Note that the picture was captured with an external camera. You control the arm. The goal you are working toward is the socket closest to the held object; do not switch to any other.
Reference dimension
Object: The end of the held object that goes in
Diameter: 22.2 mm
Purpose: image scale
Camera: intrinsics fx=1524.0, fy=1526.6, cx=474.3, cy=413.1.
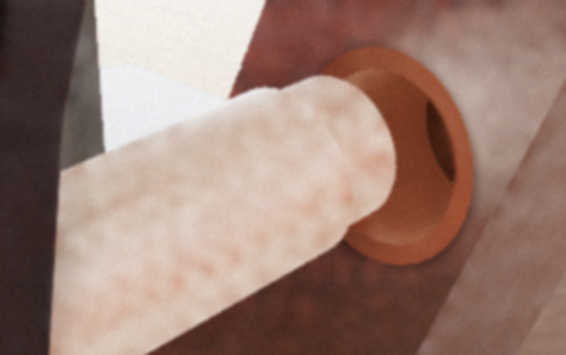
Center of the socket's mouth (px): (384, 158)
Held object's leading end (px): (345, 143)
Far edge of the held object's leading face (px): (300, 155)
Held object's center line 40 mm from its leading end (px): (108, 261)
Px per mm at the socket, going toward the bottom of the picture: 7.4
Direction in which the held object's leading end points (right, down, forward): [0.63, -0.45, 0.64]
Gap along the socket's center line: 8 mm
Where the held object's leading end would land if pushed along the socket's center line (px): (383, 132)
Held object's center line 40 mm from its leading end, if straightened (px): (116, 208)
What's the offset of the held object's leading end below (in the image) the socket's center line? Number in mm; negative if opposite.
-3
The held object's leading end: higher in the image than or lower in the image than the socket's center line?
Higher
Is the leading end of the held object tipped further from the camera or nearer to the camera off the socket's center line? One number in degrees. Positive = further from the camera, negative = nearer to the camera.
-7.4
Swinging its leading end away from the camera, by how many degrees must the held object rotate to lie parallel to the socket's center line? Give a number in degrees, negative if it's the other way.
7.4
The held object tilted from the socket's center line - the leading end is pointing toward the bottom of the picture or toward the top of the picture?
Up
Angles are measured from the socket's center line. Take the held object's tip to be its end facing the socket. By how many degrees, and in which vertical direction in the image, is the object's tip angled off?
7.8° up
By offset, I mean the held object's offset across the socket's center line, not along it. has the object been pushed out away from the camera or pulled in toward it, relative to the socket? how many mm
pulled in toward the camera, 1 mm
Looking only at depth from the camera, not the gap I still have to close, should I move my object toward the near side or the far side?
Toward the far side.
